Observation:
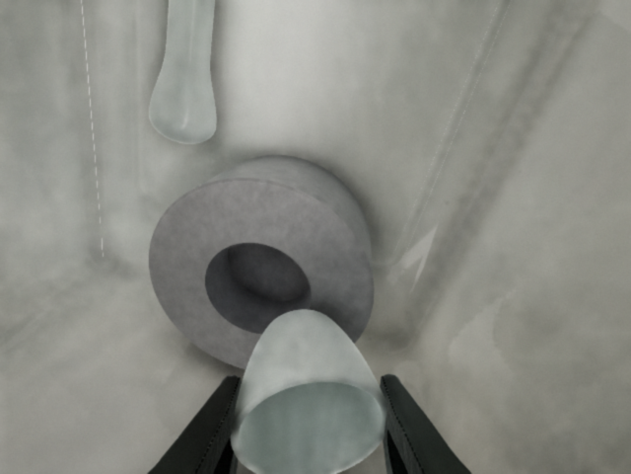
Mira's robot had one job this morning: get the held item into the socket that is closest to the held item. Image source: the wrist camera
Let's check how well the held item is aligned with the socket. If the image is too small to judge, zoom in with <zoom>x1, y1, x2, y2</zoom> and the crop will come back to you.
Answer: <zoom>170, 160, 460, 450</zoom>
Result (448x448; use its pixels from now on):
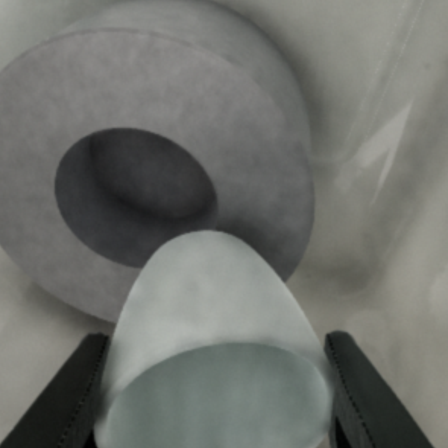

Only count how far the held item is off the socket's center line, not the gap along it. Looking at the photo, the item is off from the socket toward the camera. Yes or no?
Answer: No

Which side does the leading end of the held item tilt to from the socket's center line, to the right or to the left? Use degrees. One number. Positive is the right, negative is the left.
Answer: -14

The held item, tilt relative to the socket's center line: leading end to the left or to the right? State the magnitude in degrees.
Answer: 14 degrees left

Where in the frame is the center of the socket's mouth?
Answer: x=135, y=203

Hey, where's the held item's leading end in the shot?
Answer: x=201, y=273

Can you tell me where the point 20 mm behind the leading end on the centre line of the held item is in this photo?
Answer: x=210, y=340

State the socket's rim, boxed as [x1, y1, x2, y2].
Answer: [54, 127, 217, 268]

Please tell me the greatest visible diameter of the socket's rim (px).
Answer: 169

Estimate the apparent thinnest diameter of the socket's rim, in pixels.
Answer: 134

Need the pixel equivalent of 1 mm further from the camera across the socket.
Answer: 3.2

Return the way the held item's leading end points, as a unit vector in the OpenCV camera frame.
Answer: [-0.14, -0.42, 0.90]

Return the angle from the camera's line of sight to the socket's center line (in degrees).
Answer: 39

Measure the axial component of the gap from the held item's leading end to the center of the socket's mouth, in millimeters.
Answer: 4.9

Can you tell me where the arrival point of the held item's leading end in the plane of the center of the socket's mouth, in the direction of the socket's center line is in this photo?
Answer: x=204, y=259
